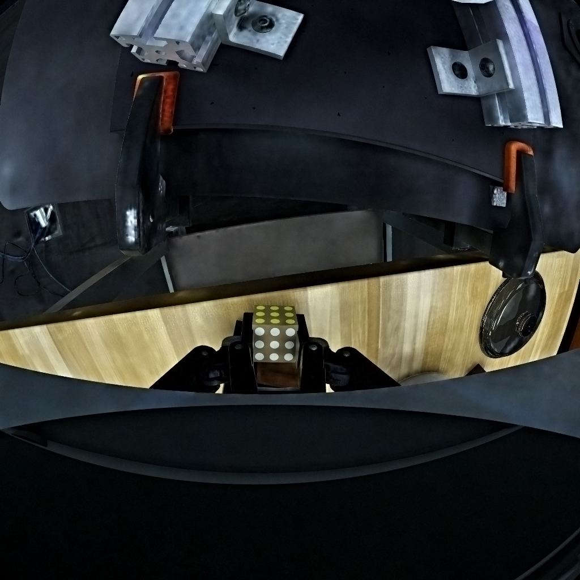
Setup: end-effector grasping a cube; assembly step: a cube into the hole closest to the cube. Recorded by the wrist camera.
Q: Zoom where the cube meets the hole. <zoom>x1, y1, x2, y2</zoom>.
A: <zoom>180, 300, 320, 440</zoom>
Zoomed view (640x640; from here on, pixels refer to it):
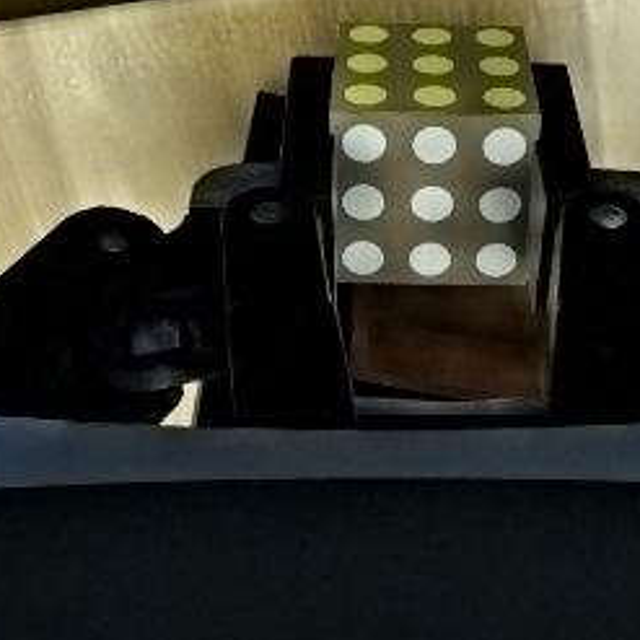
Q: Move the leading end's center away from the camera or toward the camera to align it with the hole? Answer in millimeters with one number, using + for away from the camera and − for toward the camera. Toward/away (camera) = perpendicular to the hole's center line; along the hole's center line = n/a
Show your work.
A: Leading end at (426, 231), hole at (474, 318)
Gap along the axis ≈ 10.5 mm
Pushed straight in, it lands at (410, 281)
Its miss has a component of 14.7 px away from the camera
Scale that way ≈ 3.66 px/mm
Offset = 14.7 / 3.66 = 4.0 mm
So: -4.0
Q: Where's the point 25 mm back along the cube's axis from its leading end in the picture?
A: (432, 92)
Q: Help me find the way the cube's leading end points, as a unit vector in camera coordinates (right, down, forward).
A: [-0.06, 0.93, 0.37]
